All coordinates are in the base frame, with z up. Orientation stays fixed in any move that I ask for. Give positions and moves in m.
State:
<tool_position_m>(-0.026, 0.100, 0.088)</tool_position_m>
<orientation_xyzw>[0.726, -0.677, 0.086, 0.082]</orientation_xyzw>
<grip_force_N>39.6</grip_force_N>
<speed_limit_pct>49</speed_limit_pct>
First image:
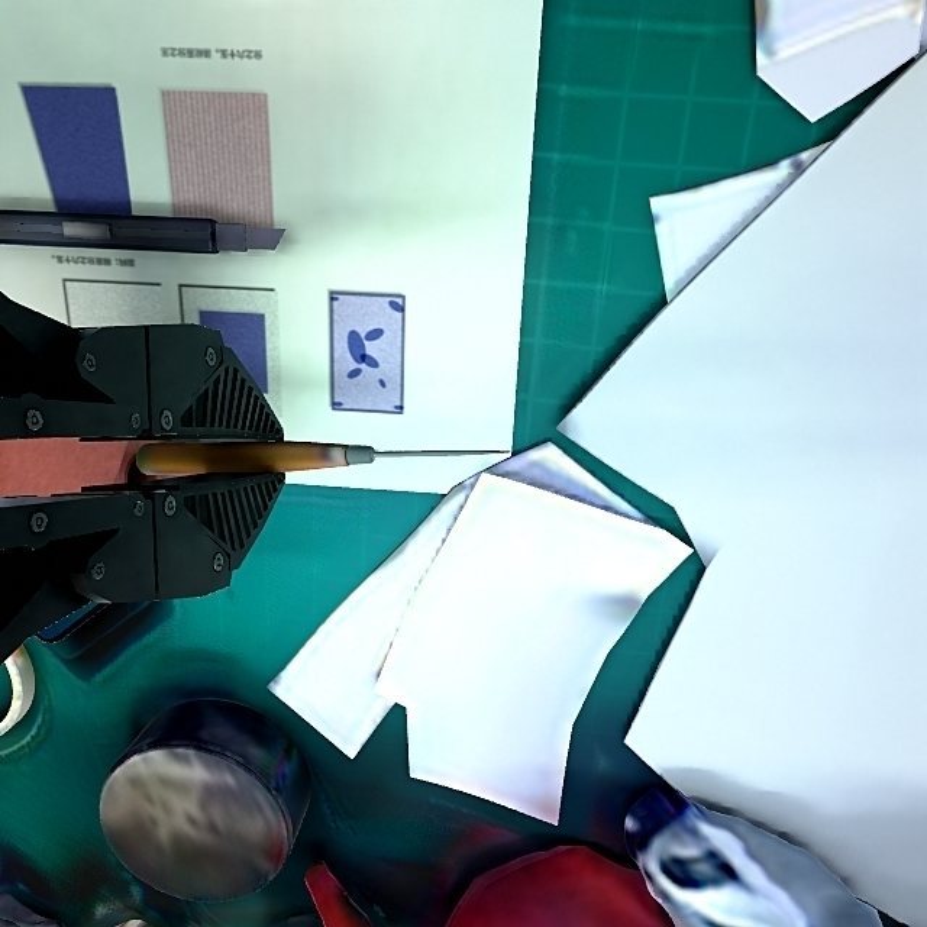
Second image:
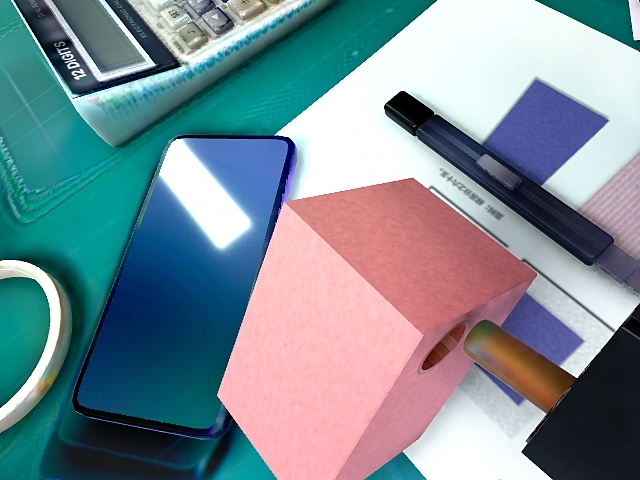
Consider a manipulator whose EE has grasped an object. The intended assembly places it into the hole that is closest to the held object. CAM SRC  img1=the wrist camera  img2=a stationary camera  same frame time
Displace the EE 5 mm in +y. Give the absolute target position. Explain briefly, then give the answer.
Now at (-0.026, 0.100, 0.088)
Move by (0.000, 0.005, 0.000)
x: -0.026 + 0.000 = -0.026
y: 0.100 + 0.005 = 0.105
z: 0.088 + 0.000 = 0.088
So: (-0.026, 0.105, 0.088)
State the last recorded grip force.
39.6 N
